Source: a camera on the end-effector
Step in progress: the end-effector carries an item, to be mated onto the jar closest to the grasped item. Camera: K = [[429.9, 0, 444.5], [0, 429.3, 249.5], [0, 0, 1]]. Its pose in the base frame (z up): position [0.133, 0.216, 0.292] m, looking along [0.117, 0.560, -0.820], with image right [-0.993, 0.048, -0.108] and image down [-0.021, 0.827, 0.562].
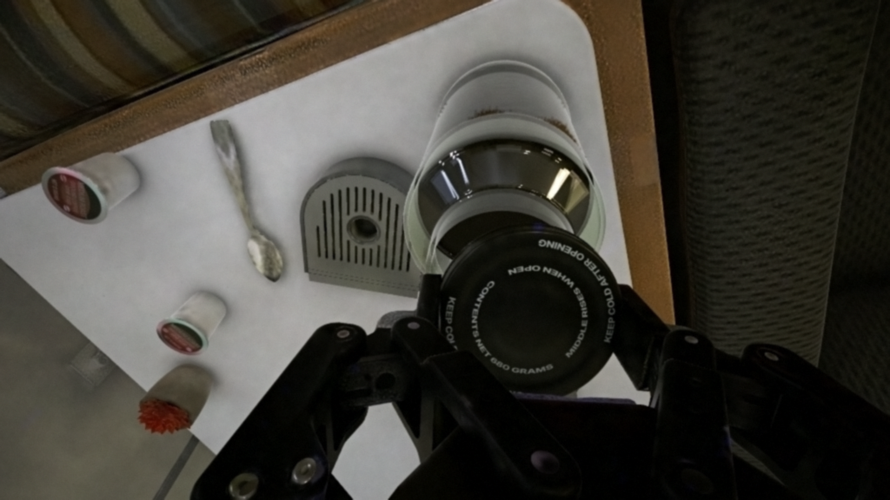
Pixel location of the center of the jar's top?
(501, 273)
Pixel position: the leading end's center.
(524, 311)
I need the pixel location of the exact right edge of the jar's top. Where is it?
(581, 271)
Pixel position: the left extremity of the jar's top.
(425, 275)
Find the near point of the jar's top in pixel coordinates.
(498, 205)
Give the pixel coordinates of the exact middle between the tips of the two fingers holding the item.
(520, 293)
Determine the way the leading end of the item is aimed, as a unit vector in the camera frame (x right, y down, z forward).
[0.00, -0.23, 0.97]
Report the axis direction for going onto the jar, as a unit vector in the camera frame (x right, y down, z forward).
[0.11, -0.56, 0.82]
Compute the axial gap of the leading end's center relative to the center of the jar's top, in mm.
14
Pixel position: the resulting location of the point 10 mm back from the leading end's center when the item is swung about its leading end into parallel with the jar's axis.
(526, 330)
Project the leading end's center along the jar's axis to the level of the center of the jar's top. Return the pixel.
(523, 288)
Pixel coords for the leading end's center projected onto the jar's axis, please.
(501, 296)
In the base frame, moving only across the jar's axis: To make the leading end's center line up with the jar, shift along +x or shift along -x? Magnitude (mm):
9 mm +x
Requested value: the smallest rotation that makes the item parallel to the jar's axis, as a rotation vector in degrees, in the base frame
[-21, 7, 0]
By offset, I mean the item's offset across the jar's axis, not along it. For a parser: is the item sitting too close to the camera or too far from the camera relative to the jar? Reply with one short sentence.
It is too far from the camera.
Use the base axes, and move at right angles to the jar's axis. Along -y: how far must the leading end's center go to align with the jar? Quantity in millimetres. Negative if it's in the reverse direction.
7
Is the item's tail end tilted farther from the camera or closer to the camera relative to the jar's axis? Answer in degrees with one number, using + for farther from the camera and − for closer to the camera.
-21
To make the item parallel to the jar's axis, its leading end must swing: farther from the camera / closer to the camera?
closer
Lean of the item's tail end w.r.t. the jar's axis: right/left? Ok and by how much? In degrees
8° right
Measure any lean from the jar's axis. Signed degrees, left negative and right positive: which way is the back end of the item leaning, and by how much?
+8°
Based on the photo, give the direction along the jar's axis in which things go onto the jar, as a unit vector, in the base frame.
[0.00, 0.00, -1.00]
